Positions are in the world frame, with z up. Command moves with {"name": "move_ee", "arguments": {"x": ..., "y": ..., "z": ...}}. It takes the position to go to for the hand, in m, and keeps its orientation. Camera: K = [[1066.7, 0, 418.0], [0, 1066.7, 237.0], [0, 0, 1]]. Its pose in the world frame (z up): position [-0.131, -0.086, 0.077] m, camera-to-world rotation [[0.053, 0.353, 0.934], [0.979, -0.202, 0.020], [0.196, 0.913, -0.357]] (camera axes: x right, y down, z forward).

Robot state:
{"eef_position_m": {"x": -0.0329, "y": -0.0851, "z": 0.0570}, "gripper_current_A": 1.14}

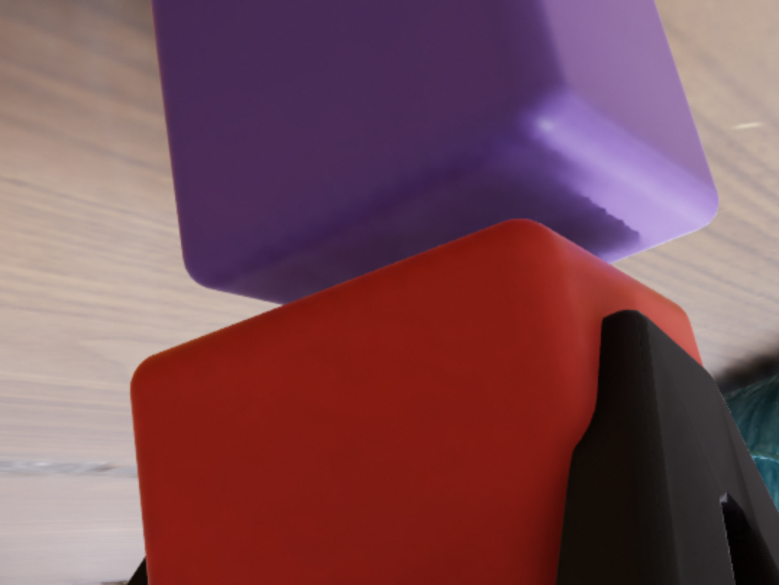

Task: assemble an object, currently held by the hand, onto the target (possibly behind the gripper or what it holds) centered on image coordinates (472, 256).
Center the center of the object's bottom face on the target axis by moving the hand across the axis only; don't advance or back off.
{"name": "move_ee", "arguments": {"x": -0.0320, "y": -0.0791, "z": 0.0570}}
